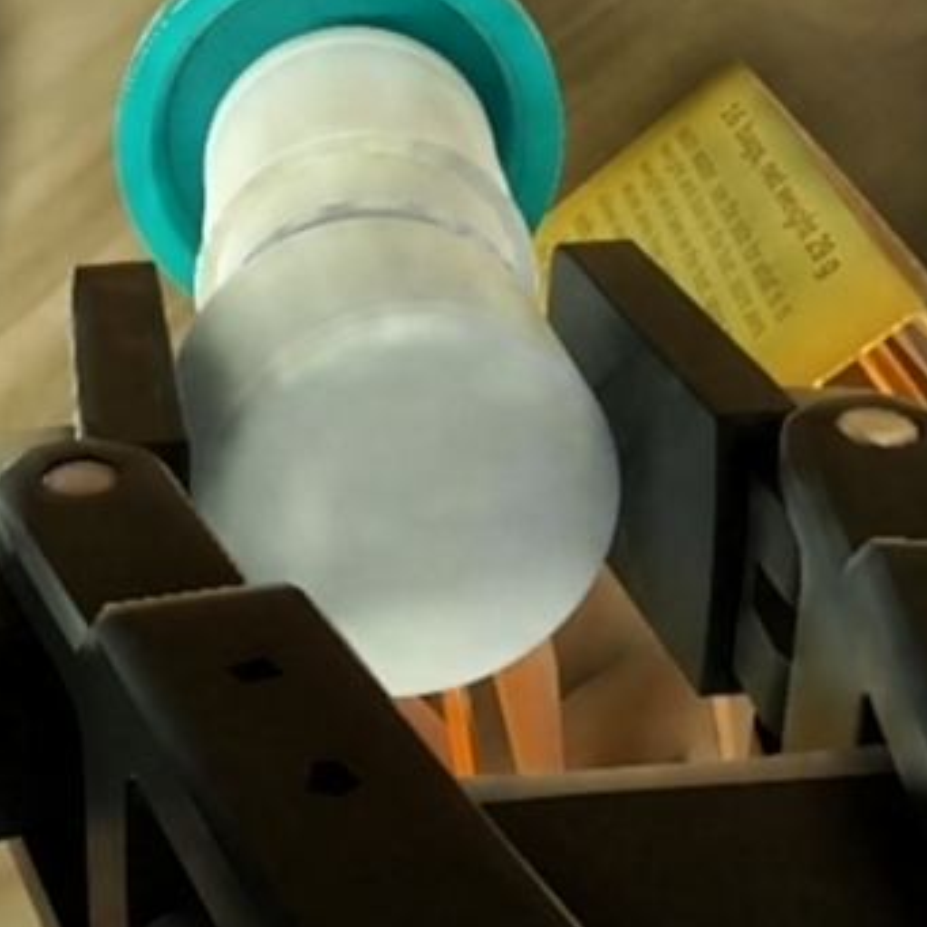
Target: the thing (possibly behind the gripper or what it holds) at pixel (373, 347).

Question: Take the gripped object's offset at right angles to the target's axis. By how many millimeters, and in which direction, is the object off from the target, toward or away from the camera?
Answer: 4.7 mm toward the camera
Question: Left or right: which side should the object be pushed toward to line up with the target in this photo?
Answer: right
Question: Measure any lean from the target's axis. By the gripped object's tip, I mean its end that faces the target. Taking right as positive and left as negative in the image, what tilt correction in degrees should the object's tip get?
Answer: 7.2°
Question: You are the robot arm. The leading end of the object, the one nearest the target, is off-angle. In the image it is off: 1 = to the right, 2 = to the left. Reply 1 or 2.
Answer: 2
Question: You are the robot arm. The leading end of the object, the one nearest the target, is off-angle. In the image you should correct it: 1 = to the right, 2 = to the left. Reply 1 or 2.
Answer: 1
